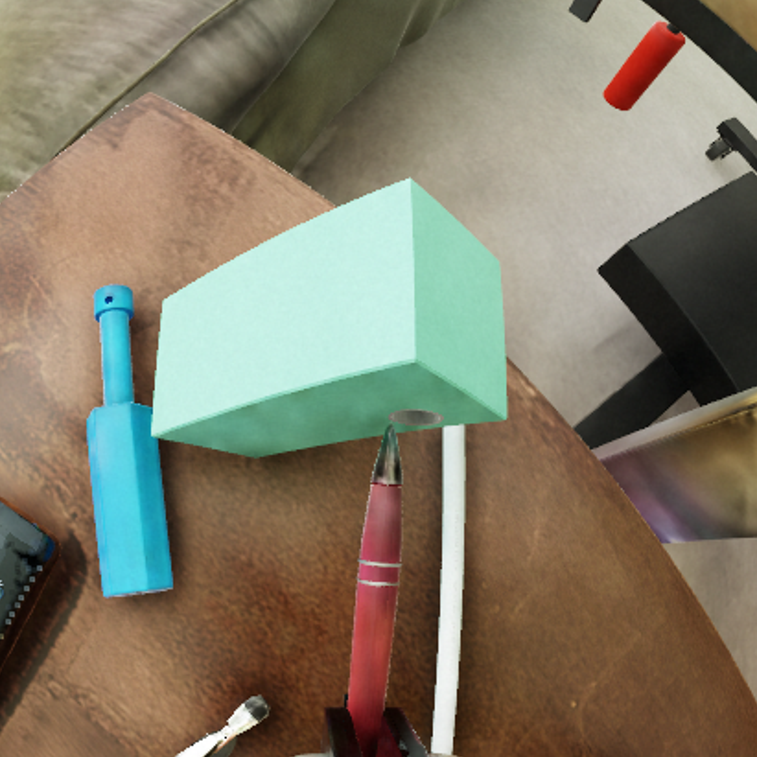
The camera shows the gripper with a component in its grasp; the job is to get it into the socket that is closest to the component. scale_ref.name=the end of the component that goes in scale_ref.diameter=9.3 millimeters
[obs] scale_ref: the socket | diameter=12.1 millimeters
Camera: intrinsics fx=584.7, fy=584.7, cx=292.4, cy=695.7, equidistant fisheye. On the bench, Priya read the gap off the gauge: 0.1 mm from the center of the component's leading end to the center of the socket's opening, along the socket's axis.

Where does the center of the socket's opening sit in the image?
(415, 417)

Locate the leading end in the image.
(391, 421)

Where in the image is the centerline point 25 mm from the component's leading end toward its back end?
(384, 515)

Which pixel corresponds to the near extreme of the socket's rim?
(416, 410)

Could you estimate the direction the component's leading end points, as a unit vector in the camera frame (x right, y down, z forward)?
[0.05, -0.92, -0.38]

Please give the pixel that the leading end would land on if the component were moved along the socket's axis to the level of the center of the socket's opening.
(391, 420)

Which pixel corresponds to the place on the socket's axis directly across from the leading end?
(415, 418)

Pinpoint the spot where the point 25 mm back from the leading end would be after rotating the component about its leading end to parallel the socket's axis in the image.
(388, 515)

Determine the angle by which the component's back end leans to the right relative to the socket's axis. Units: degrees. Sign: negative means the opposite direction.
-3

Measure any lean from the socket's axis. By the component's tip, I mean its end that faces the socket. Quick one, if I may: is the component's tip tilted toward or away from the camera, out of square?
Toward

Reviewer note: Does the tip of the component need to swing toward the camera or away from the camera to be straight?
The tip needs to swing 12° away from the camera.

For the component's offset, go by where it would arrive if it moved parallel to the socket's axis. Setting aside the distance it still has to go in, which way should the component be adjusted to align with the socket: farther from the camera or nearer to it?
Nearer

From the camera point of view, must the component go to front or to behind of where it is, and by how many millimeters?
To front, 3.7 mm
